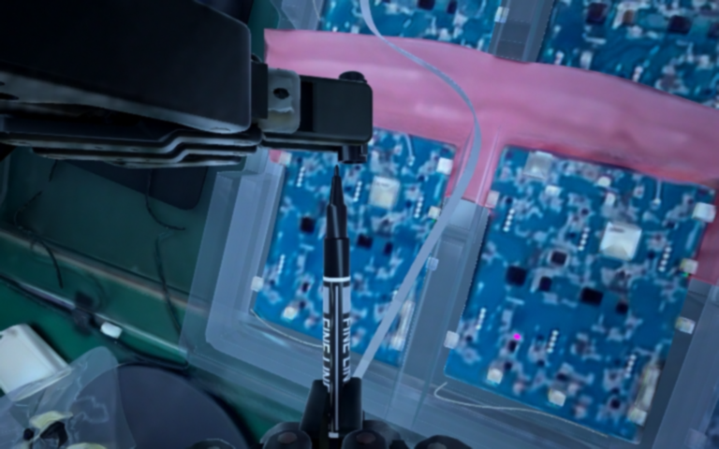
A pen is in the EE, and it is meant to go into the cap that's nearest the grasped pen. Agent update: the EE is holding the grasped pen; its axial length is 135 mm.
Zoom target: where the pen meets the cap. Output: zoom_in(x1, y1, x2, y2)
zoom_in(280, 140, 390, 250)
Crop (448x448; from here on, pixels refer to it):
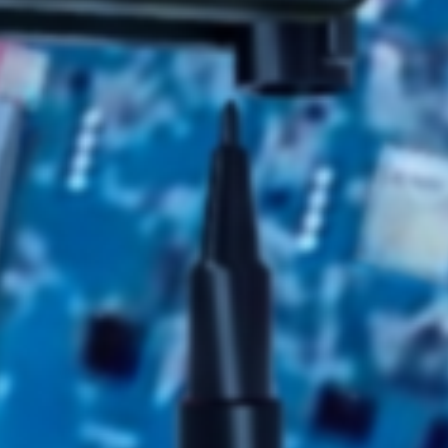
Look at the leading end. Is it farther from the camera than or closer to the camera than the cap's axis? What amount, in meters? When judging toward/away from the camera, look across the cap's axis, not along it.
Can't tell exactly from this view: probably between 0.013 m closer and 0.003 m closer. I'd look again from closer, or from another side.
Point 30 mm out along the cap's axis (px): (290, 420)
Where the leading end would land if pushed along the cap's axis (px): (230, 79)
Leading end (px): (230, 99)
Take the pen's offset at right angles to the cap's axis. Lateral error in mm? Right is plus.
-6 mm
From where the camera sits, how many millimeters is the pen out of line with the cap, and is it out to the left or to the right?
6 mm, to the left
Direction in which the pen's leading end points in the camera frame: [0.00, -1.00, -0.04]
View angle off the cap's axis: 82 degrees
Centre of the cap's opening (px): (293, 88)
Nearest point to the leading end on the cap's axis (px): (293, 108)
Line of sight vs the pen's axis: 84 degrees
